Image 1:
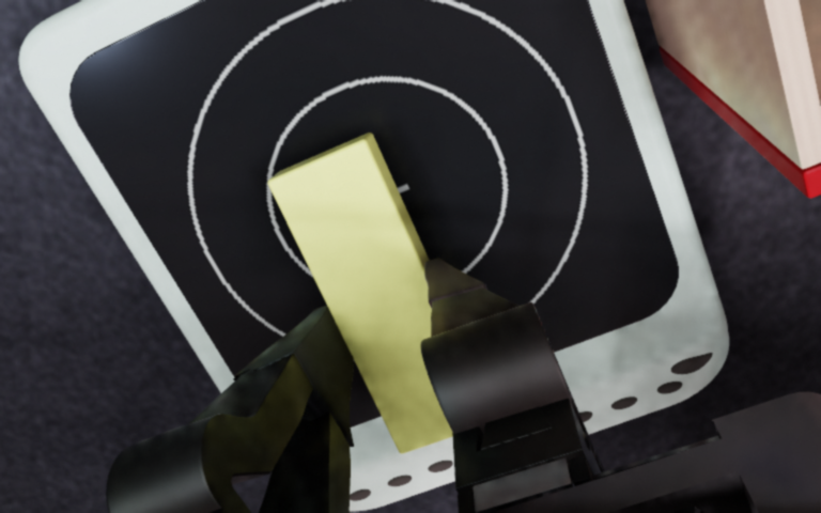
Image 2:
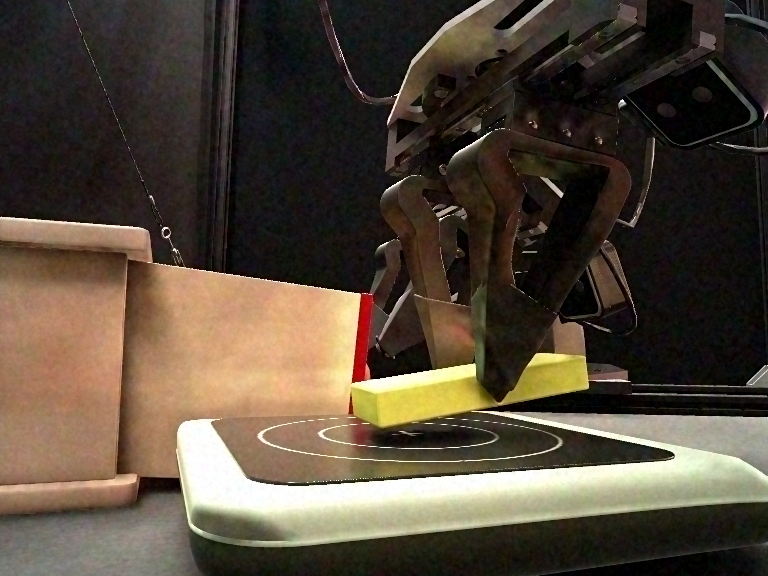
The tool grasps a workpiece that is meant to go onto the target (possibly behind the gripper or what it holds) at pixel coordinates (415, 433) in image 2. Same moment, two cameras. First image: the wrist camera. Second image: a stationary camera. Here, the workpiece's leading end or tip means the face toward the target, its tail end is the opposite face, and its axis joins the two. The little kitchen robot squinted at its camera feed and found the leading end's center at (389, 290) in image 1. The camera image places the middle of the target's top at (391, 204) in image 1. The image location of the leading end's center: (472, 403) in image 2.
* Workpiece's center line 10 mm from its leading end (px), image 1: (384, 304)
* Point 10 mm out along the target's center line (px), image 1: (390, 218)
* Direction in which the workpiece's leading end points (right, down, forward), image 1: [0.09, -0.30, 0.95]
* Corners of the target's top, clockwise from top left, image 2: (185, 417), (496, 408), (750, 456), (213, 494)
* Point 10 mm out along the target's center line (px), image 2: (415, 404)
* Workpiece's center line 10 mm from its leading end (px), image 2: (469, 374)
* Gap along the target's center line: 10.7 mm
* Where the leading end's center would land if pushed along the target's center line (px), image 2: (473, 434)
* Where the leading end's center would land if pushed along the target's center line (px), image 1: (390, 273)
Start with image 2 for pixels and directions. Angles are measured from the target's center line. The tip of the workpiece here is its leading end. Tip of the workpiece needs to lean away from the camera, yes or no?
No
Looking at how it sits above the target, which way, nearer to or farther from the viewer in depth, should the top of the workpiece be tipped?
Away from the viewer
